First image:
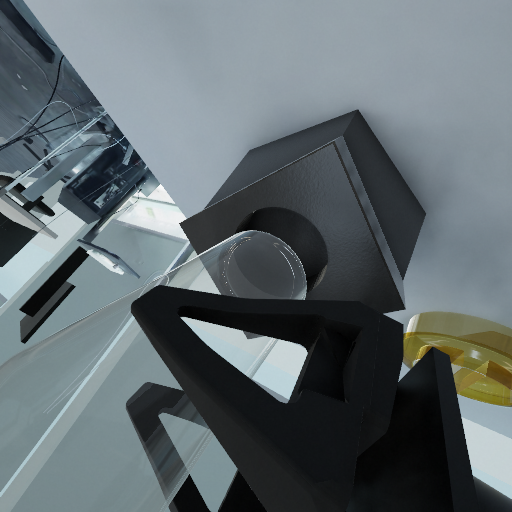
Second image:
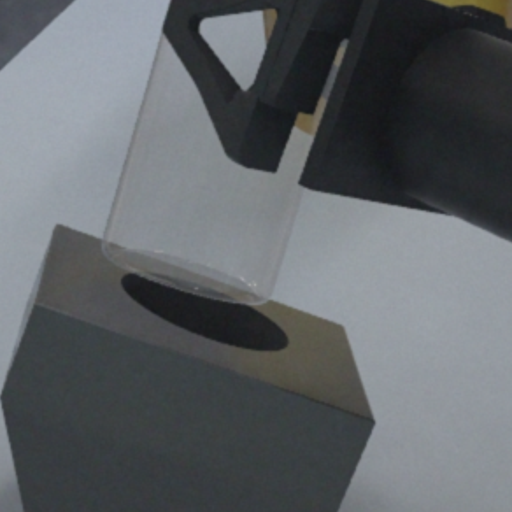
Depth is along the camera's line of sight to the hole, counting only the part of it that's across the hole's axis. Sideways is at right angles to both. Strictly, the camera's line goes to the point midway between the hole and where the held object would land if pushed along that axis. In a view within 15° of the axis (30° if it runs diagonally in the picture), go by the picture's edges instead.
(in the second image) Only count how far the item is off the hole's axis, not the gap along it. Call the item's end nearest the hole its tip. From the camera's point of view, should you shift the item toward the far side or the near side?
The far side
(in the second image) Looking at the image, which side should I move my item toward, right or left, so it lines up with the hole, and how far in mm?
Right, 12 mm
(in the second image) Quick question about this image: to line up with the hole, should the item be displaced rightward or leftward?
It should be displaced rightward.
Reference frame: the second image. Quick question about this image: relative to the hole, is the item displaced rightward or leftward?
It's displaced leftward.
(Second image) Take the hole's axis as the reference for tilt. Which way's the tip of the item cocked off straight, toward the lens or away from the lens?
Toward
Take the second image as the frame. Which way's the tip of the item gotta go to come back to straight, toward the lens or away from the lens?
Away
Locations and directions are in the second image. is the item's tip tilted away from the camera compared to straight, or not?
no
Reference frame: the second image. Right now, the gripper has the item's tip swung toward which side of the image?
Right
